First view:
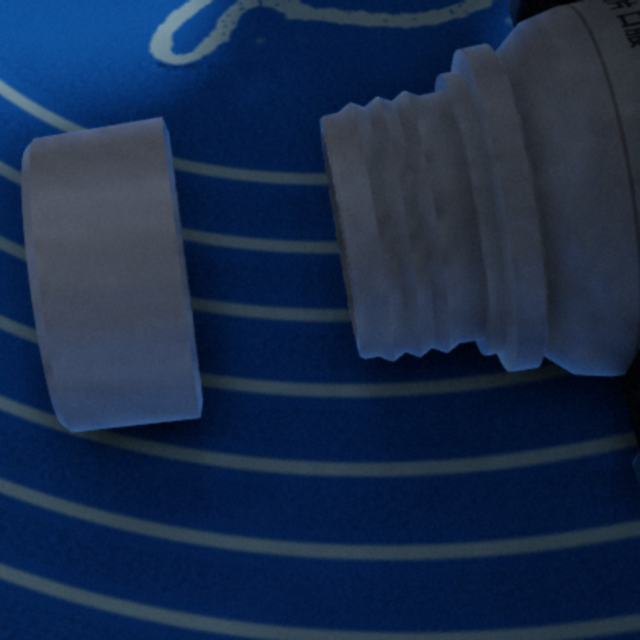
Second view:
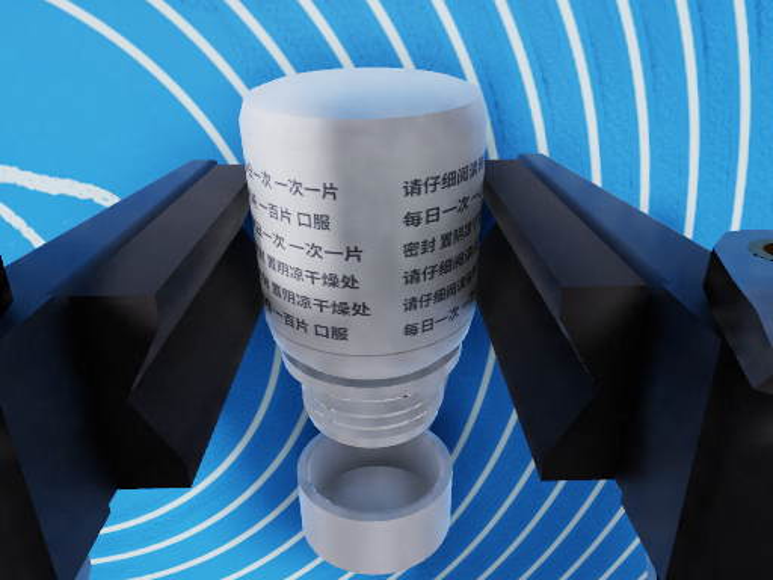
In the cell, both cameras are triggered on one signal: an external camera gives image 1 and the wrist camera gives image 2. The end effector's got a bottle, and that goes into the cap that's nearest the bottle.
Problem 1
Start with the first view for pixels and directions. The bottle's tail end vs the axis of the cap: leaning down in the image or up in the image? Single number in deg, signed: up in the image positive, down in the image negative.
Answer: +3
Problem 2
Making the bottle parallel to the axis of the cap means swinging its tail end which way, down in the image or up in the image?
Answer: down
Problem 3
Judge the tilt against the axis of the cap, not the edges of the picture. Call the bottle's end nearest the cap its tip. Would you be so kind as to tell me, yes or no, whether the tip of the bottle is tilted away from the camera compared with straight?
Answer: Yes
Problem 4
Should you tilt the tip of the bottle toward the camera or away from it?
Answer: toward
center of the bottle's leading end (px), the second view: [373, 402]
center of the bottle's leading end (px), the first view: [339, 238]
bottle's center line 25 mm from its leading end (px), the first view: [602, 189]
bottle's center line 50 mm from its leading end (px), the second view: [365, 144]
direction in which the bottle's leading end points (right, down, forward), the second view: [0.02, 0.87, 0.49]
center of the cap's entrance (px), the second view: [374, 461]
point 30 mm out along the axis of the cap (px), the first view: [482, 226]
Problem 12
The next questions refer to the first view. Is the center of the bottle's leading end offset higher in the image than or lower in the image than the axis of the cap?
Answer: higher
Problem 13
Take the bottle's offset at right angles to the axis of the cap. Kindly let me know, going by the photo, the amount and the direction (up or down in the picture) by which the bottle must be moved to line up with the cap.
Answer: Down, 1 mm
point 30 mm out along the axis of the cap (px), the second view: [371, 332]
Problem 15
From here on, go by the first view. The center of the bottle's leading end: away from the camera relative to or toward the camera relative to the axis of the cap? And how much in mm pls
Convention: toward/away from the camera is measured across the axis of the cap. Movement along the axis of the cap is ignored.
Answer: toward, 2 mm
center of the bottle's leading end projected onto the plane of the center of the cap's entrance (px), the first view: [184, 260]
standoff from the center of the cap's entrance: 16 mm
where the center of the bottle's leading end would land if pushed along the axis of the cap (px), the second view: [375, 467]
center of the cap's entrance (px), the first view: [185, 268]
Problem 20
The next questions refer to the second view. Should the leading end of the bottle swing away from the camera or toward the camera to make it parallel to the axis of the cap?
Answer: toward
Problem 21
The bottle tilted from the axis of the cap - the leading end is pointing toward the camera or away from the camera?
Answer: away
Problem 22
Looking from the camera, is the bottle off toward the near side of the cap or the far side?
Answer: Near side
